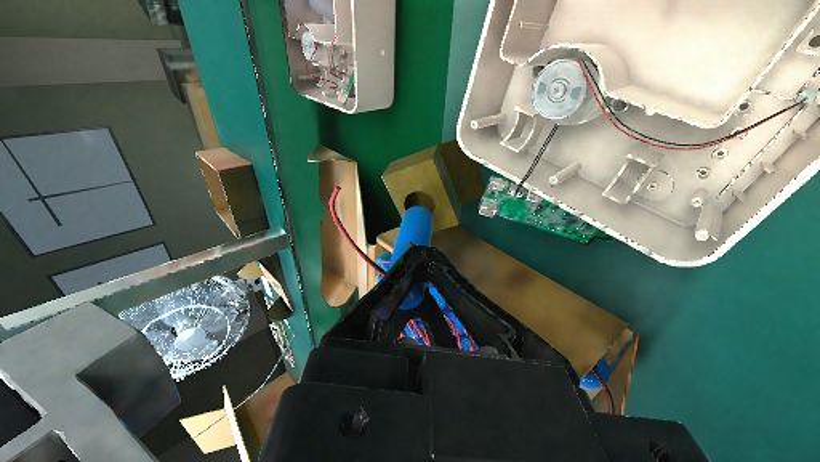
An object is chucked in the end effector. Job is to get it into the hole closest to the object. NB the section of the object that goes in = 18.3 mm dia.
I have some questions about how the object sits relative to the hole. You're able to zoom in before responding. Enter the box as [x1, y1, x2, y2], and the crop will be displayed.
[350, 170, 520, 340]
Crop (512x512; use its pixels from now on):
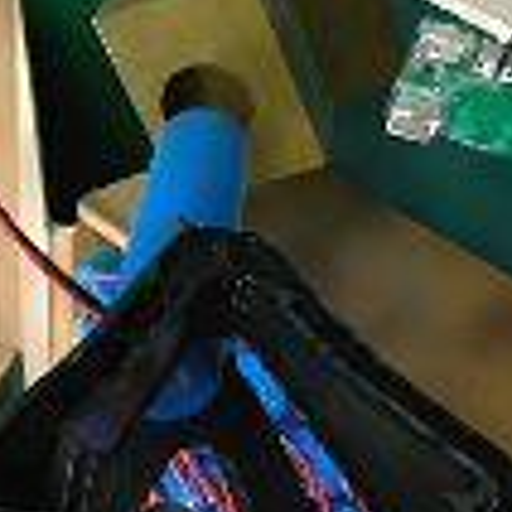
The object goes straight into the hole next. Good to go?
No. Tilt the object's back end 3 degrees left, pivoting on its leading end. Move the object 1.7 mm left and 5.5 mm to the near side. Then slide it straight in.
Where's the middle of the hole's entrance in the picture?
(206, 107)
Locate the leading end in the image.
(203, 147)
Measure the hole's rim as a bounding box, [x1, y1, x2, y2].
[160, 64, 253, 147]
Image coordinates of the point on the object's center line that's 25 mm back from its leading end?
(188, 217)
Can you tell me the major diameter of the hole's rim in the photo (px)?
94
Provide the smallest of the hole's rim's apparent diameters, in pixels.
82
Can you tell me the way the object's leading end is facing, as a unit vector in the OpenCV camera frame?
[0.12, -0.53, 0.84]
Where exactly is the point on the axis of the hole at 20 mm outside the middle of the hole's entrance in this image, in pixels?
(190, 156)
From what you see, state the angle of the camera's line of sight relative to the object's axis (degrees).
30
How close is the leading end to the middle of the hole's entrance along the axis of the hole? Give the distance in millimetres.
6.5 mm
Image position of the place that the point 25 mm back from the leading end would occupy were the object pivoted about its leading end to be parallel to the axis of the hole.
(181, 217)
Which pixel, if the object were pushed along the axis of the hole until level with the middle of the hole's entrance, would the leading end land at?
(207, 132)
